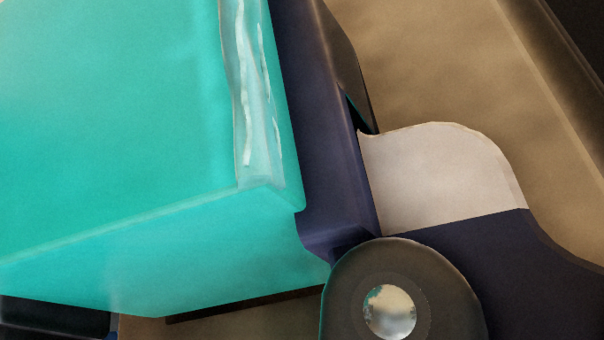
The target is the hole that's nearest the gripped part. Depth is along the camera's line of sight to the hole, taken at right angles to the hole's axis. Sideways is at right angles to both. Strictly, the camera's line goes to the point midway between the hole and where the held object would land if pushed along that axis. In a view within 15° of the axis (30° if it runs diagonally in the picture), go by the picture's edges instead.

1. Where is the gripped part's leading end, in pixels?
(246, 171)
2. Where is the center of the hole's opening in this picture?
(259, 183)
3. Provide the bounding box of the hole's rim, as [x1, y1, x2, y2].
[165, 55, 402, 325]
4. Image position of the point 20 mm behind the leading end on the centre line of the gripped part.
(190, 132)
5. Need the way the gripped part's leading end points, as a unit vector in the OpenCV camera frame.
[0.51, 0.45, 0.74]
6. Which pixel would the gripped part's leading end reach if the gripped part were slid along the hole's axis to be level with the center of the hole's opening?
(268, 188)
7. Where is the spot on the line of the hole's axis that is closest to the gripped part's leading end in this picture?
(236, 165)
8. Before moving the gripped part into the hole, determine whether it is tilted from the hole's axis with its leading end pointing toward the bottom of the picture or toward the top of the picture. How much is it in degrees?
1.7 deg up
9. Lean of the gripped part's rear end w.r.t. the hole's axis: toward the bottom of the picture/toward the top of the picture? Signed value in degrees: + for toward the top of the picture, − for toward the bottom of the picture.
-1.7
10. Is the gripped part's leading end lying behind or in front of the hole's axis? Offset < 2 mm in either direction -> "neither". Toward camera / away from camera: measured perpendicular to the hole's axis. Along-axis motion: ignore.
in front
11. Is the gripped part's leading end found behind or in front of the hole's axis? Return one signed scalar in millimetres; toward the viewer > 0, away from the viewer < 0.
2.9
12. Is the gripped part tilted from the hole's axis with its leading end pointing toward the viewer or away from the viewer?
away
